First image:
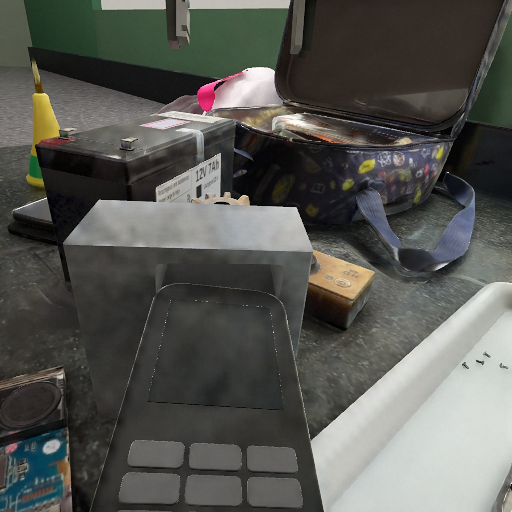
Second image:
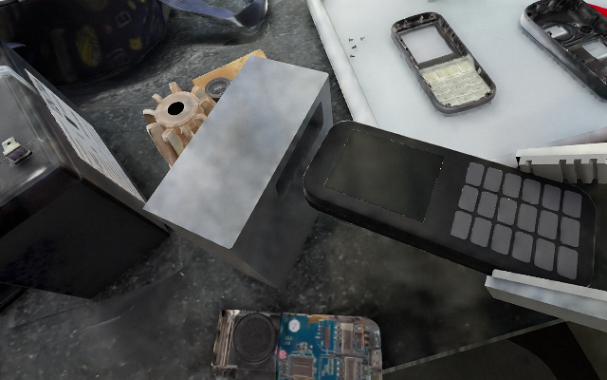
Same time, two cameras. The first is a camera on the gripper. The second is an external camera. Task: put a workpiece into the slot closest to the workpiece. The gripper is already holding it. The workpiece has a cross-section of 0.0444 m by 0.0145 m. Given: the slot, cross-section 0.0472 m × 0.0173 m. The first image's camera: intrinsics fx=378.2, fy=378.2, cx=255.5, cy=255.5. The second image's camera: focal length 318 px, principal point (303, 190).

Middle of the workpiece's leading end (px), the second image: (317, 158)
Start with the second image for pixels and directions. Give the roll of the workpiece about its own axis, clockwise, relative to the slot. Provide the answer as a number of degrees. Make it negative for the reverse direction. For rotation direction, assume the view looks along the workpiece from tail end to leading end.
+7
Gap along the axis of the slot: 7 mm
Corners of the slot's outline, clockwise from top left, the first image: (153, 261), (284, 264), (279, 302), (156, 300)
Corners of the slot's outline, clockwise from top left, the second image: (321, 99), (324, 123), (282, 203), (273, 185)
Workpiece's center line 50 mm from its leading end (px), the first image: (214, 422)
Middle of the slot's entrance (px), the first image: (219, 282)
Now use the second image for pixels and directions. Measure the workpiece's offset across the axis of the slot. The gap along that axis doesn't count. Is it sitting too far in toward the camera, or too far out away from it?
Too far out away from it
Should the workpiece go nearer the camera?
Yes
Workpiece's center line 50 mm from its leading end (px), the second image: (429, 195)
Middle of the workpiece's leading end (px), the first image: (219, 300)
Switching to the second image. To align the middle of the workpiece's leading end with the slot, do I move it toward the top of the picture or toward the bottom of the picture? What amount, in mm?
Up, 1 mm
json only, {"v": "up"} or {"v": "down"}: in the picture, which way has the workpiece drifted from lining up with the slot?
{"v": "down"}
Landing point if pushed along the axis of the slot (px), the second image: (303, 153)
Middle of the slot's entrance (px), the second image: (301, 150)
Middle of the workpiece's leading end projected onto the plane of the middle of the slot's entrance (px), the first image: (220, 289)
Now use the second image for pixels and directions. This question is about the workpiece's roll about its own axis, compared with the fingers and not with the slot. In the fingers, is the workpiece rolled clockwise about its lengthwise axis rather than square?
Yes
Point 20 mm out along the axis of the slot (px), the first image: (217, 316)
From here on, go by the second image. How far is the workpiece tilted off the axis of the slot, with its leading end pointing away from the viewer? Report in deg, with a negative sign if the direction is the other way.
0
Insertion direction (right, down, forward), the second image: [-0.89, -0.33, 0.30]
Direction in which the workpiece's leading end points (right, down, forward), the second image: [-0.89, -0.33, 0.30]
